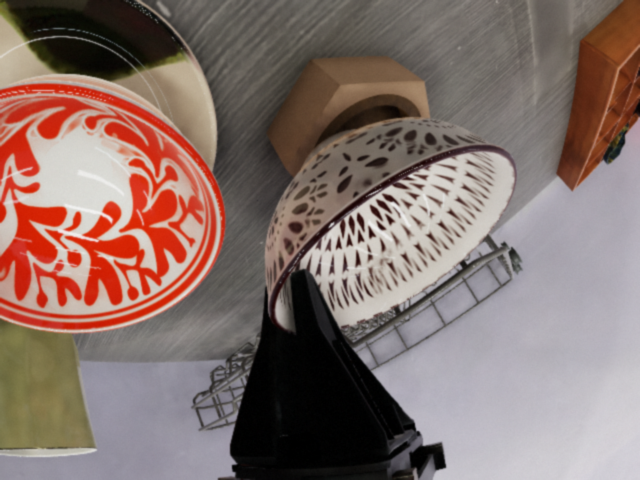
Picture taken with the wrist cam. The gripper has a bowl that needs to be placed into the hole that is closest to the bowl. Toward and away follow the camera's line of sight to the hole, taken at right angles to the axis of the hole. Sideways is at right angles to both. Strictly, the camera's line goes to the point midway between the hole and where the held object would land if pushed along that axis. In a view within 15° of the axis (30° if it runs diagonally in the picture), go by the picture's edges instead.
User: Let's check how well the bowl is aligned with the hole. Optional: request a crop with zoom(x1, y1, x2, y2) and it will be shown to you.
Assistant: zoom(180, 0, 470, 290)
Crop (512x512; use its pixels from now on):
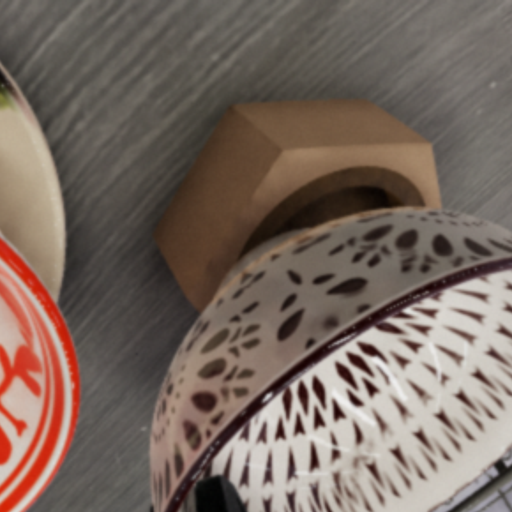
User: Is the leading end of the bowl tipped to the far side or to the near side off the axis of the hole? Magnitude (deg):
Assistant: Far side, 1.4 degrees
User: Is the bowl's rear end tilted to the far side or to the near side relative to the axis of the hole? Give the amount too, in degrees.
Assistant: Near side, 1.4 degrees
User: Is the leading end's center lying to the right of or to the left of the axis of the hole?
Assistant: Left
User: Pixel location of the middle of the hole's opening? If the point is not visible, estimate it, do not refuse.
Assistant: (336, 266)
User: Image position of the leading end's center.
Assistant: (286, 296)
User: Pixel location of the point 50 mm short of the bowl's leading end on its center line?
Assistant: (381, 430)
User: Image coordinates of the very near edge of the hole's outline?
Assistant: (297, 211)
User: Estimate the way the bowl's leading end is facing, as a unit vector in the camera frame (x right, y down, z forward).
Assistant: [-0.40, -0.76, 0.52]
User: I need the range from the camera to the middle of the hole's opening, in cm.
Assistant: 15.6 cm
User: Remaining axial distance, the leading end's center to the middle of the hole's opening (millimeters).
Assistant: 1.6 mm
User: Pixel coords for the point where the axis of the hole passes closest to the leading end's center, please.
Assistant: (338, 269)
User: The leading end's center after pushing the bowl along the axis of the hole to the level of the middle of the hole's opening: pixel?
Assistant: (284, 293)
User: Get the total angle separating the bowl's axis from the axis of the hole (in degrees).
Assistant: 1.5 degrees
